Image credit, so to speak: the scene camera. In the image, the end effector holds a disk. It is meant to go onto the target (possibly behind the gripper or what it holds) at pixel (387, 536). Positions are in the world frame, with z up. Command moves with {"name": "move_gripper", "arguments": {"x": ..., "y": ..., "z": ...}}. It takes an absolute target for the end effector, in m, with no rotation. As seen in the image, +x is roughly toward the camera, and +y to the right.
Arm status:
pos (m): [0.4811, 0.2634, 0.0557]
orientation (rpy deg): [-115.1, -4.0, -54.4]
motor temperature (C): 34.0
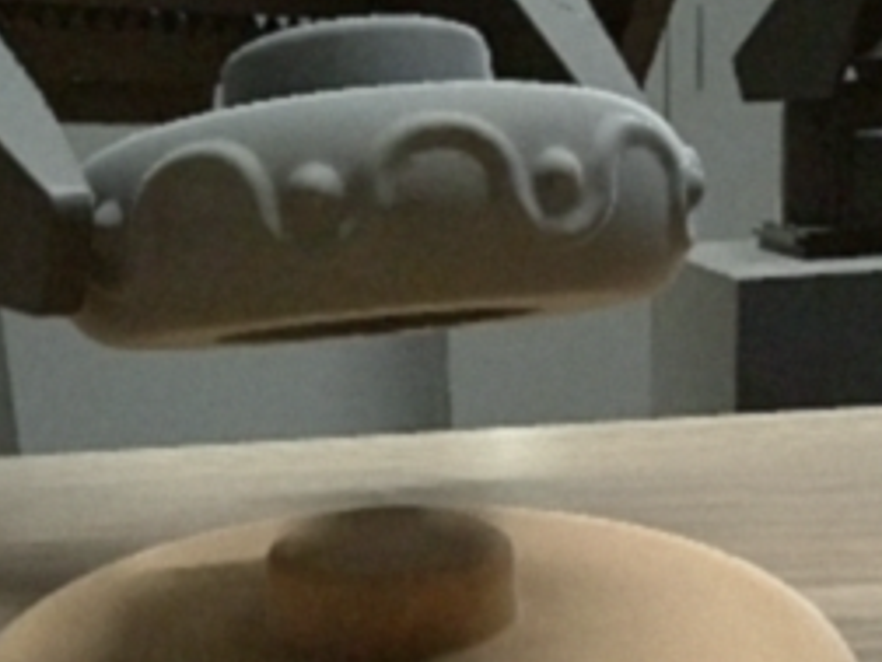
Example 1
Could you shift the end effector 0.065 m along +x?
{"name": "move_gripper", "arguments": {"x": 0.5461, "y": 0.2634, "z": 0.0557}}
